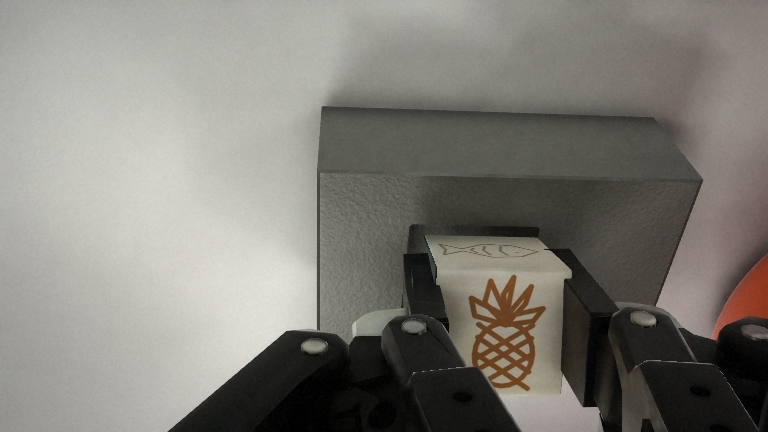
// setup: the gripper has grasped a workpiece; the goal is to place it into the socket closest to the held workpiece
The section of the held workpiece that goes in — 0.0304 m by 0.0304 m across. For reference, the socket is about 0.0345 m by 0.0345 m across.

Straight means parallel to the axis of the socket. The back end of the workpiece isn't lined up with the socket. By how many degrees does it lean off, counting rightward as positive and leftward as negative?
+5.4°
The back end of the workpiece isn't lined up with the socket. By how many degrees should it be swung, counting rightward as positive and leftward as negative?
-5.4°
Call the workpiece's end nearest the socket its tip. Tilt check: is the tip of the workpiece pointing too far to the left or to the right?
left
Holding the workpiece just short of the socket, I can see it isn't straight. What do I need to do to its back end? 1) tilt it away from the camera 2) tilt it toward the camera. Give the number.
1
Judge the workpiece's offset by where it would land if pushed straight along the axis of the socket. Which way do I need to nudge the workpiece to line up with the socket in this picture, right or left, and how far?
Left, 2 mm
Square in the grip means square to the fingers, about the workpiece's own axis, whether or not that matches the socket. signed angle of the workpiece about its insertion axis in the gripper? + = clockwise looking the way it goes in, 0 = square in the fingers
+1.9°
